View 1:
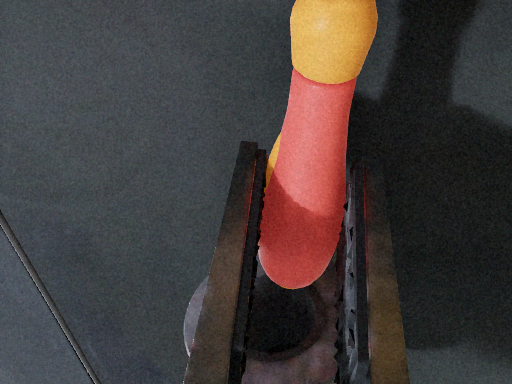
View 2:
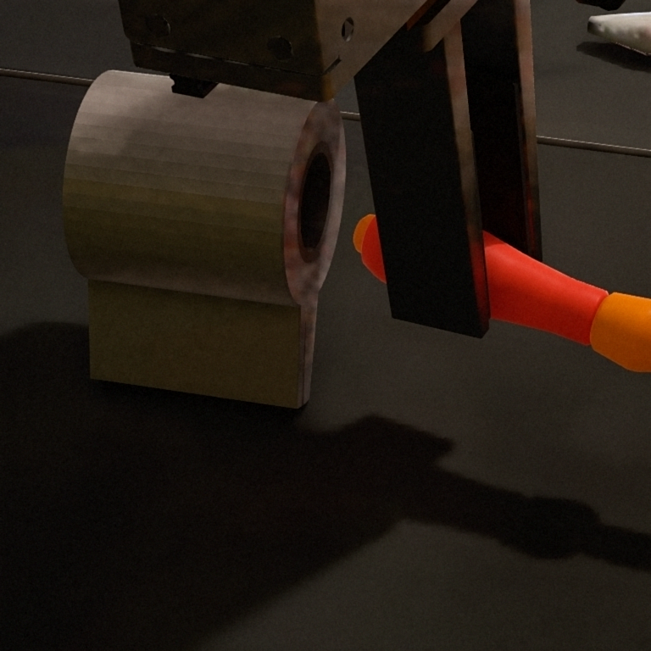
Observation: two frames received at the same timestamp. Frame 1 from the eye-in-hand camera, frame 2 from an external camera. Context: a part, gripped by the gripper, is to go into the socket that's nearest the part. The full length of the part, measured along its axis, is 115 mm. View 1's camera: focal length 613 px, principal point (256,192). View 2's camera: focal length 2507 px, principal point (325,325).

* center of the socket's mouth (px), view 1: (272,315)
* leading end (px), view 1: (289,281)
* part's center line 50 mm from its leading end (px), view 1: (316,123)
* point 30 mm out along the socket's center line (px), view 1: (257,244)
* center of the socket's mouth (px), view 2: (316,201)
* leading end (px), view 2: (357,230)
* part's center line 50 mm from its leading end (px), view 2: (549,300)
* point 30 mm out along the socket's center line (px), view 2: (438,216)
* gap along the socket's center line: 1.17 cm
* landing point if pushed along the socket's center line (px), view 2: (309,224)
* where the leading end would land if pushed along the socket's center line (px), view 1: (293,307)
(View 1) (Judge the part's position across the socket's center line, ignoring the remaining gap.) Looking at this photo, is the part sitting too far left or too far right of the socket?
It's sitting too far right.
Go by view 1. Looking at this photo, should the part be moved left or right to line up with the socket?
It should be moved left.
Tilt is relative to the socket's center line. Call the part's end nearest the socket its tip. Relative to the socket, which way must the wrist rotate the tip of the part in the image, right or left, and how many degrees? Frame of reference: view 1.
Right, 13.3 degrees
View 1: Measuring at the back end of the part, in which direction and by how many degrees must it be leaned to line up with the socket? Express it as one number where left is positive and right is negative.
+13.3°
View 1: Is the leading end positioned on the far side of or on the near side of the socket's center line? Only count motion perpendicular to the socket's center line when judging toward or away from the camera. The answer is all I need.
far side
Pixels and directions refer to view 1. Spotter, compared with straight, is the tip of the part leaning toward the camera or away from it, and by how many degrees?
Toward the camera, 3.2°
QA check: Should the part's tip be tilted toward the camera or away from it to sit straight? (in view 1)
The tip should be tilted 3.2° away from the camera.
